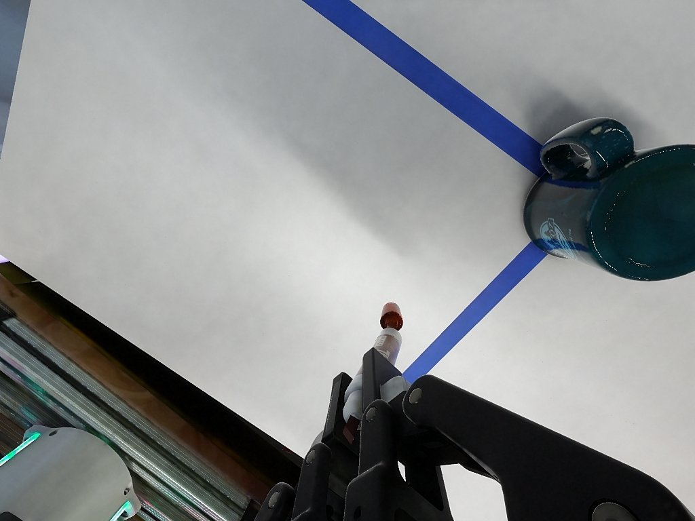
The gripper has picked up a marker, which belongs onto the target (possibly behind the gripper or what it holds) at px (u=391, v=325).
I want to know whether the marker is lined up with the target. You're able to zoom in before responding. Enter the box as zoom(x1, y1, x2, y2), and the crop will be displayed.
zoom(330, 300, 430, 400)
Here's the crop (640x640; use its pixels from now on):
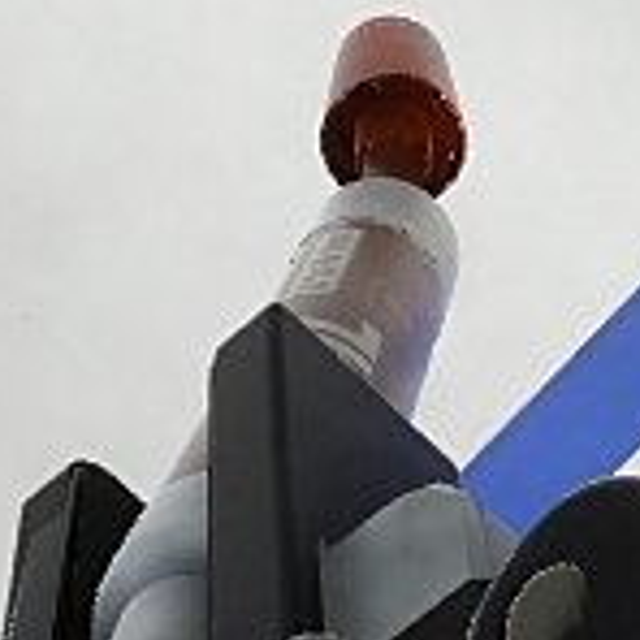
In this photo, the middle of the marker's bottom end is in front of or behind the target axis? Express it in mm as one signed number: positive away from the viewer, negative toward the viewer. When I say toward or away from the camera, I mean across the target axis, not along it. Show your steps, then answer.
Leading end at (385, 250), target at (393, 165)
Gap along the axis ≈ 5.1 mm
Pushed straight on, it lands at (385, 227)
Its miss has a component of 62.2 px away from the viewer
Scale that way ≈ 7.38 px/mm
Offset = 62.2 / 7.38 = 8.4 mm
=> +8.4
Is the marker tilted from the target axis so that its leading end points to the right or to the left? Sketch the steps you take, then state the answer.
Leading end at (385, 250)
30 mm back along its center line: (345, 339)
If it were straight, that would be at (387, 406)
The difference has a component of 40.0 px to the left
At about 9.82 px/mm, that's 40.0 / 9.82 = 4.1 mm
Its back end leans asin(4.1 / 30) = 8° that way, so its leading end points to the right
=> Right
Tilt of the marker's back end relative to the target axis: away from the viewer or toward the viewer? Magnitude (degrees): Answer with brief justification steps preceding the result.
Leading end at (385, 250)
30 mm back along its center line: (345, 339)
If it were straight, that would be at (387, 406)
The difference has a component of 59.2 px toward the viewer
At about 8.48 px/mm, that's 59.2 / 8.48 = 7.0 mm
Its back end leans asin(7.0 / 30) = 13° that way, so its leading end points away from the viewer
=> 13 degrees toward
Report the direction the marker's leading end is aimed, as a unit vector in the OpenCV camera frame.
[0.29, -0.03, 0.96]
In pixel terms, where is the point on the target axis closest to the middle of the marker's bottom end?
(394, 186)
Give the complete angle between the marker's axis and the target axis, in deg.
16
